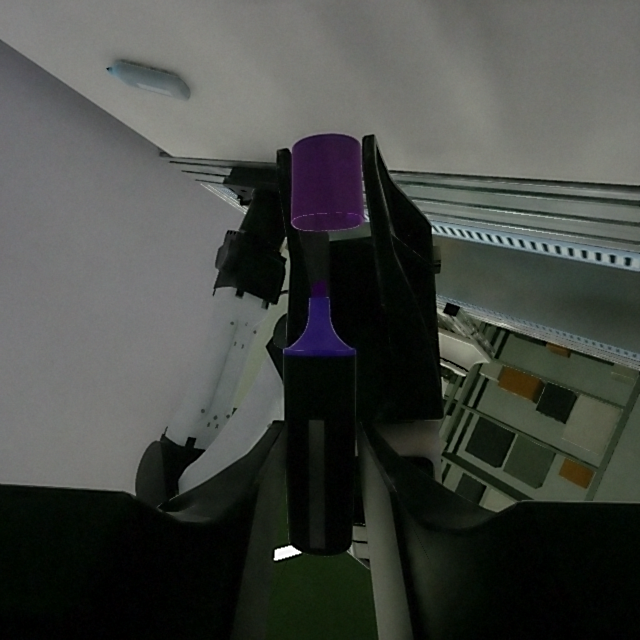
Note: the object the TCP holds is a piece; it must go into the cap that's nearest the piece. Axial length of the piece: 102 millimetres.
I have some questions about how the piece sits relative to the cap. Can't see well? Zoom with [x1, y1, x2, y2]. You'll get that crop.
[190, 180, 360, 350]
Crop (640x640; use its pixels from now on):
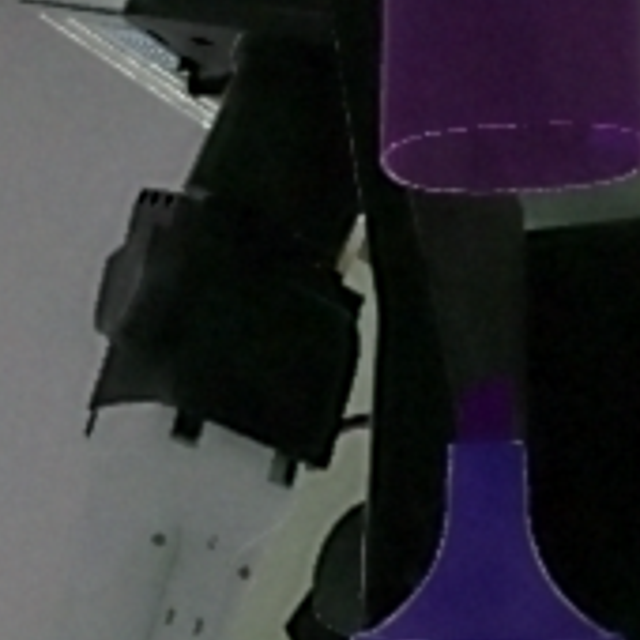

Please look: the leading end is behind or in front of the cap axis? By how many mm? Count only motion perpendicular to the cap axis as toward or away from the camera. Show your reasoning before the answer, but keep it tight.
Leading end at (488, 376), cap at (518, 159)
Gap along the axis ≈ 19.9 mm
Pushed straight in, it lands at (485, 187)
Its miss has a component of 27.6 px away from the viewer
Scale that way ≈ 4.05 px/mm
Offset = 27.6 / 4.05 = 6.8 mm
Answer: Behind, 6.8 mm

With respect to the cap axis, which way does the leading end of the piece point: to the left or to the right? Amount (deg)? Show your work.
Leading end at (488, 376)
20 mm back along its center line: (488, 576)
If it were straight, that would be at (491, 575)
The difference has a component of 3.0 px to the left
At about 10.1 px/mm, that's 3.0 / 10.1 = 0.3 mm
Its back end leans asin(0.3 / 20) = 1° that way, so its leading end points to the right
Answer: Right, 1°

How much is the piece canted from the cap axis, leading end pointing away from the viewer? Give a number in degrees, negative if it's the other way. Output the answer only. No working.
-10

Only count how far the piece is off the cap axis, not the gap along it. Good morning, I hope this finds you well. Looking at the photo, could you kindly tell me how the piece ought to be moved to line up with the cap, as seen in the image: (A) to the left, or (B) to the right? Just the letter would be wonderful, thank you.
B

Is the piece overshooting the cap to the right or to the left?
left

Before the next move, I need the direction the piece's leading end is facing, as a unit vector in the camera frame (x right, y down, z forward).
[0.00, -1.00, -0.01]
